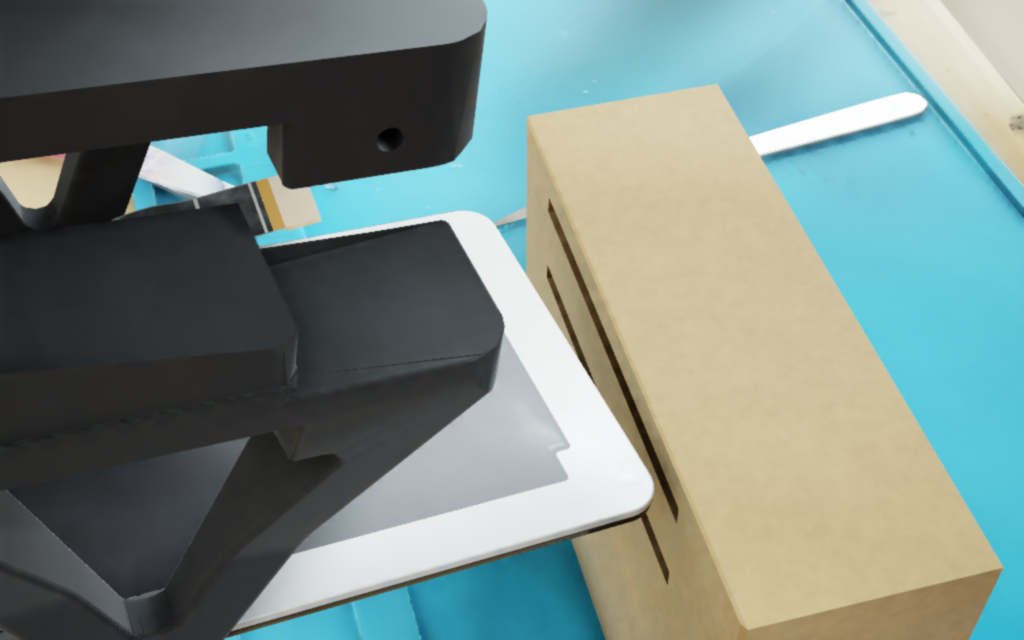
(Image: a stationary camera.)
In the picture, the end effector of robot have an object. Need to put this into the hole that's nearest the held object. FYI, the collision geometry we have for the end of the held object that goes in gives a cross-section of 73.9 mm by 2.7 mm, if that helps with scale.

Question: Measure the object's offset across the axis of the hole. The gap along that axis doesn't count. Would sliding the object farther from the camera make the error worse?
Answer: No

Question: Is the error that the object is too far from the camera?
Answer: No

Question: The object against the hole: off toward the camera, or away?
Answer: toward the camera

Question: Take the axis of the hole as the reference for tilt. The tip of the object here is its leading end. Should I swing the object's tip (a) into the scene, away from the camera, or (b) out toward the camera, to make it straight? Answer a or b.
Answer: b

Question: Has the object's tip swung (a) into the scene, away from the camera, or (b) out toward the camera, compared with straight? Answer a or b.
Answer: a

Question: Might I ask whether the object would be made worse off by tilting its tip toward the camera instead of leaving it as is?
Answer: No

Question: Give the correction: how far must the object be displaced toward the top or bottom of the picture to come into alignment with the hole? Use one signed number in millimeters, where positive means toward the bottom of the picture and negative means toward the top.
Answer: +1.3 mm

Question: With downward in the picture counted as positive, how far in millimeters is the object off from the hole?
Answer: -1.3 mm

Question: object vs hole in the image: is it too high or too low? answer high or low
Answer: high
